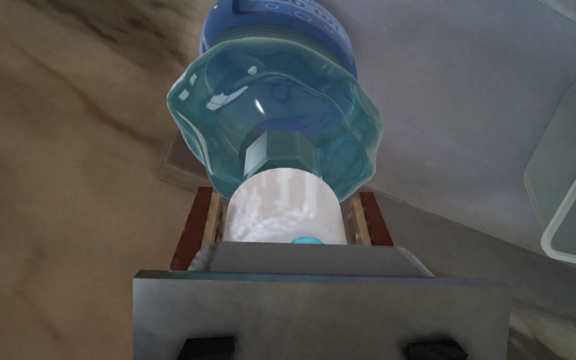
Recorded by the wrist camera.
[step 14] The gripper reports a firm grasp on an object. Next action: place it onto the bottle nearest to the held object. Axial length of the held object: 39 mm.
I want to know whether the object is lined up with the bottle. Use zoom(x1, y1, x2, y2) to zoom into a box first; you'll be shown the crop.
zoom(180, 90, 380, 290)
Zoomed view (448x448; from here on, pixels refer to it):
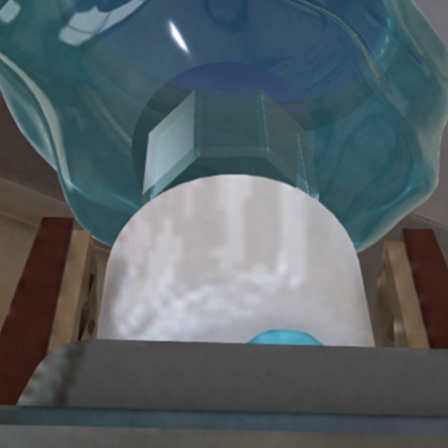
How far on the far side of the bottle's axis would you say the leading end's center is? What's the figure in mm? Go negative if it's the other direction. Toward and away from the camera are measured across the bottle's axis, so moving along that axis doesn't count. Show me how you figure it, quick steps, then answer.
Leading end at (233, 288), bottle at (230, 226)
Gap along the axis ≈ 19.4 mm
Pushed straight on, it lands at (230, 212)
Its miss has a component of 13.7 px towards the camera
Scale that way ≈ 6.43 px/mm
Offset = 13.7 / 6.43 = 2.1 mm
=> -2.1
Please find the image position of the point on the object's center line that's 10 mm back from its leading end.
(234, 336)
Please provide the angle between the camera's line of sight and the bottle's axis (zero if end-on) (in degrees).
29 degrees
